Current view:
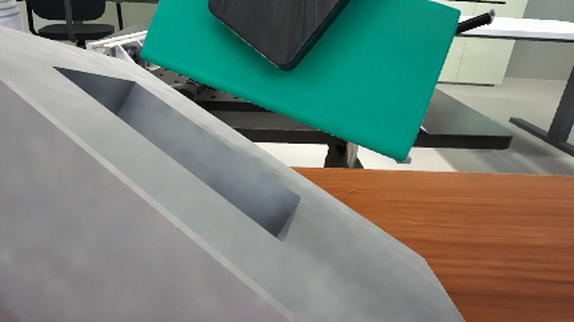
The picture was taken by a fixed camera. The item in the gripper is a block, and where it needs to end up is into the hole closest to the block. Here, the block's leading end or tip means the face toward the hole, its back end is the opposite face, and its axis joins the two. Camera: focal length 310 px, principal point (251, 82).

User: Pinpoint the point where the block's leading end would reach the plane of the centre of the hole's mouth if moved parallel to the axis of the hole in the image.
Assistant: (231, 165)
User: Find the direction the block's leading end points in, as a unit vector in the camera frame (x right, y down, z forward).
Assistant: [-0.35, 0.93, -0.01]
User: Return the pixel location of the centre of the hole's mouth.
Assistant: (186, 137)
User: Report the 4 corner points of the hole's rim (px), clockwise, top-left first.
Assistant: (48, 64), (134, 81), (301, 197), (283, 243)
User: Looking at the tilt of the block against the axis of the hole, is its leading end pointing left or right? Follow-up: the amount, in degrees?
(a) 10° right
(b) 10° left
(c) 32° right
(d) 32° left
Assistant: a
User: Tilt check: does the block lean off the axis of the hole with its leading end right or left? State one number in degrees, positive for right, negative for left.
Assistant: 10
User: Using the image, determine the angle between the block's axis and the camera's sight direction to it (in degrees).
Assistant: 88
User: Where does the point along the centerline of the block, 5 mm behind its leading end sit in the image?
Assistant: (274, 87)
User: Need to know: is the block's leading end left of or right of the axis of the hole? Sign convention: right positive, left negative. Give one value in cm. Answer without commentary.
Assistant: 1.32
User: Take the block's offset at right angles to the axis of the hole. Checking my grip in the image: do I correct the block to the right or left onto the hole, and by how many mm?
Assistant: Left, 13.2 mm
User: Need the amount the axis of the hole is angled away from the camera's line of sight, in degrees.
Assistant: 74
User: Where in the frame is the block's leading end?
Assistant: (267, 106)
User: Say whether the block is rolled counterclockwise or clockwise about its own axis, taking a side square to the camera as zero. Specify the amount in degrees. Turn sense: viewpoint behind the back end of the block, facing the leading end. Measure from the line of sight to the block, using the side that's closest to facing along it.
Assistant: 13° clockwise
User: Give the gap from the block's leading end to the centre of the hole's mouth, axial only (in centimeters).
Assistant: 1.71
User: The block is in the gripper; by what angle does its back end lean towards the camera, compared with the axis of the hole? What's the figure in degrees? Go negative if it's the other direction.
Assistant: -3
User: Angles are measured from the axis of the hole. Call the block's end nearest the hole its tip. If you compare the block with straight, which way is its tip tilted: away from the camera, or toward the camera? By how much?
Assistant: Toward the camera, 3 degrees
